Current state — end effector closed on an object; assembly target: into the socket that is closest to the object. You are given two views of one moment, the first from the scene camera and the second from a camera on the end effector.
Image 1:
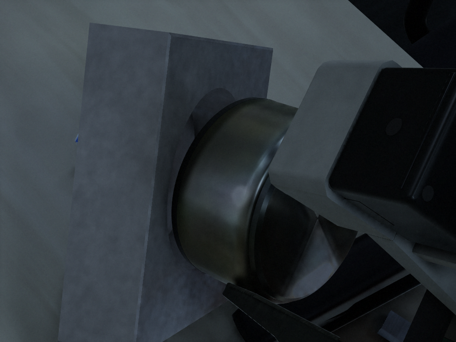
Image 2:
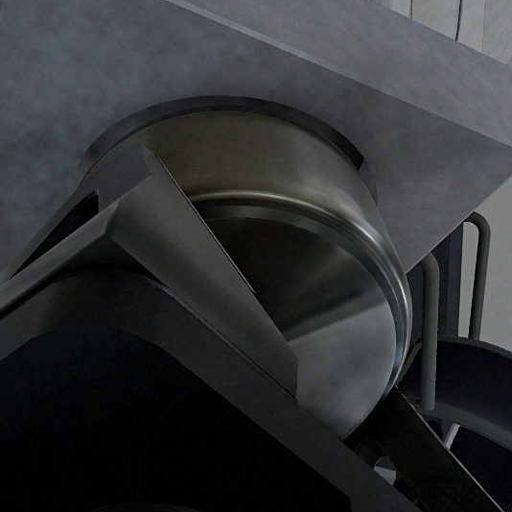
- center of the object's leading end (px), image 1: (239, 186)
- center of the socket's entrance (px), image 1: (208, 179)
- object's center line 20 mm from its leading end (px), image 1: (278, 202)
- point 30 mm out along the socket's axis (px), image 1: (280, 192)
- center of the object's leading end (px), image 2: (225, 253)
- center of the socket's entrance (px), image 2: (227, 211)
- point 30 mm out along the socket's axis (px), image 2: (223, 318)
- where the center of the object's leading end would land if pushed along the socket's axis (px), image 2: (227, 208)
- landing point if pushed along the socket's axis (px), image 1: (207, 180)
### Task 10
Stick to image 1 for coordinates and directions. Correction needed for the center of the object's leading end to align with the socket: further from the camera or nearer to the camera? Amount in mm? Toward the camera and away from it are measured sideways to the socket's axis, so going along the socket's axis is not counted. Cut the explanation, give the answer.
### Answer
0.9 mm further
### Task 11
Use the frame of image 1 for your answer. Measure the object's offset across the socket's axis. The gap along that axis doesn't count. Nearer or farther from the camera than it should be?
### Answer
nearer
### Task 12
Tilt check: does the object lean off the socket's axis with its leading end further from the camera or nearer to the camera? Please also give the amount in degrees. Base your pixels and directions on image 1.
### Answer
19° further
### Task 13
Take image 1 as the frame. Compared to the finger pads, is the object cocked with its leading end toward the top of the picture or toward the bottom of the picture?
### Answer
up
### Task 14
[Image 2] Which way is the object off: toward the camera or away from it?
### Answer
Toward the camera, 1.2 mm.
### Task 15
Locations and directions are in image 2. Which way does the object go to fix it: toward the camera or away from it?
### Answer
Away from the camera, 1.2 mm.
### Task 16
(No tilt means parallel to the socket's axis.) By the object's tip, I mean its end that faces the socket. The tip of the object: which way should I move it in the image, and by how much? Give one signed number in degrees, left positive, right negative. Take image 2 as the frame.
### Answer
-3°
